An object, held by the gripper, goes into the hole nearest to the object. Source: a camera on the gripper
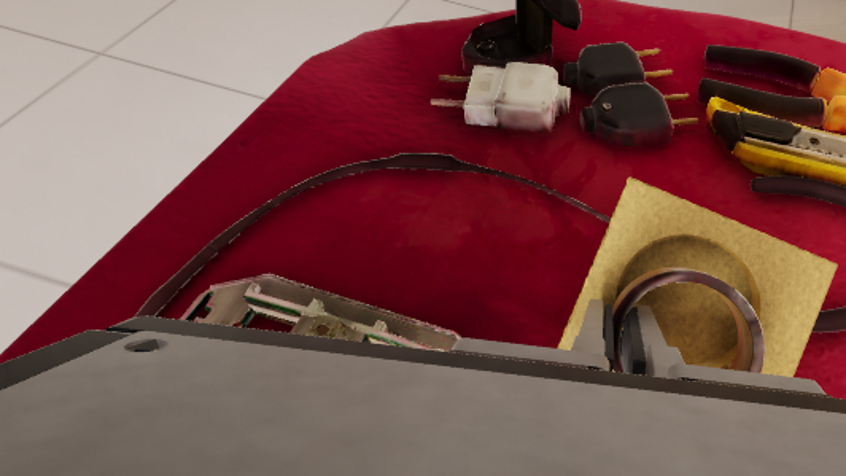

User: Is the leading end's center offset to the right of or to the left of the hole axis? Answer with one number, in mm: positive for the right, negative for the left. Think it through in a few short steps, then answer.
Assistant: Leading end at x=678, y=335, hole at x=688, y=303
Gap along the axis ≈ 3.1 mm
Pushed straight in, it lands at x=677, y=333
Its miss has a component of 11.0 px to the left
Scale that way ≈ 3.15 px/mm
Offset = 11.0 / 3.15 = 3.5 mm
Final answer: -3.5

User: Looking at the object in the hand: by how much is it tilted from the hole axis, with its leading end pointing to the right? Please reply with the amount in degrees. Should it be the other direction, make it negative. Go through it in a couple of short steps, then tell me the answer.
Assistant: Leading end at x=678, y=335
10 mm back along its center line: x=683, y=341
If it were straight, that would be at x=683, y=341
The difference has a component of 0.2 px to the right
At about 3.39 px/mm, that's 0.2 / 3.39 = 0.1 mm
Its tail end leans asin(0.1 / 10) = 1° that way, so its leading end points to the left
Final answer: -1

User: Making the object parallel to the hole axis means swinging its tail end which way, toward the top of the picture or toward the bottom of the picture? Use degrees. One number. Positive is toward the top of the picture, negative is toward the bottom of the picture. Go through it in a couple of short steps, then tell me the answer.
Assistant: Leading end at x=678, y=335
10 mm back along its center line: x=683, y=341
If it were straight, that would be at x=683, y=341
The difference has a component of 0.1 px toward the bottom of the picture
At about 3.43 px/mm, that's 0.1 / 3.43 = 0.0 mm
Its tail end leans asin(0.0 / 10) = 0° that way
Final answer: 0

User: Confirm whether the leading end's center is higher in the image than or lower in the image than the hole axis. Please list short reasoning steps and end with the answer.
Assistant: Leading end at x=678, y=335, hole at x=688, y=303
Gap along the axis ≈ 3.1 mm
Pushed straight in, it lands at x=677, y=333
Its miss has a component of 29.3 px toward the bottom of the picture
Scale that way ≈ 3.19 px/mm
Offset = 29.3 / 3.19 = 9.2 mm
Final answer: Lower
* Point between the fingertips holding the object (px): x=617, y=324
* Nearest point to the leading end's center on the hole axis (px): x=690, y=305
